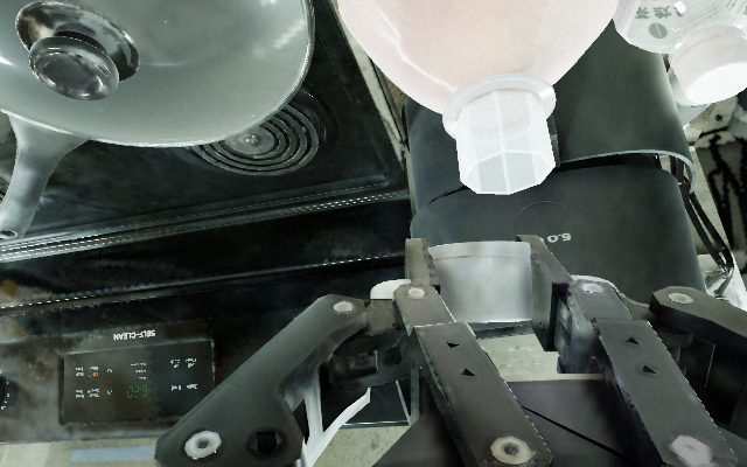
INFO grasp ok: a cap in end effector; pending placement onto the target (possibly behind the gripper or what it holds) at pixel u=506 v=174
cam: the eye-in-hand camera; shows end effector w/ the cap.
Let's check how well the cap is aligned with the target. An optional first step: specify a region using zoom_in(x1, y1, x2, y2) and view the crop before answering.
zoom_in(300, 100, 590, 390)
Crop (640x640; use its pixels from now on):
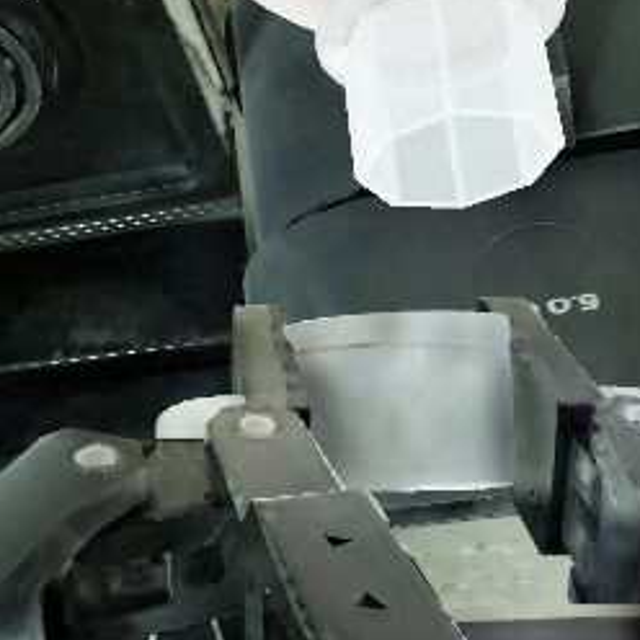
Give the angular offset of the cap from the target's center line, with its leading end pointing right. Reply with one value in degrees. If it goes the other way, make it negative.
4
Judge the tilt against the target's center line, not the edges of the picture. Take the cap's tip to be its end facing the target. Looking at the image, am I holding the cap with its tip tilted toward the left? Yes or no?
No
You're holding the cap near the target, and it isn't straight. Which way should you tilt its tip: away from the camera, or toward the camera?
away
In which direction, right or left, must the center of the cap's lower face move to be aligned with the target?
right
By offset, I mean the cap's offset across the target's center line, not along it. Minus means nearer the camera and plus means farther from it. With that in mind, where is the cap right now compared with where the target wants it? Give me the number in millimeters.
+17.8 mm
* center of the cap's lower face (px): (391, 323)
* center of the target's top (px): (456, 163)
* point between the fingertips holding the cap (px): (374, 361)
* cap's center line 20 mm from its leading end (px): (401, 464)
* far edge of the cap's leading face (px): (399, 335)
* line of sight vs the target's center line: 61°
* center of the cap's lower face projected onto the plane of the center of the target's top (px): (380, 235)
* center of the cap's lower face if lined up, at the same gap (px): (472, 259)
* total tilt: 15°
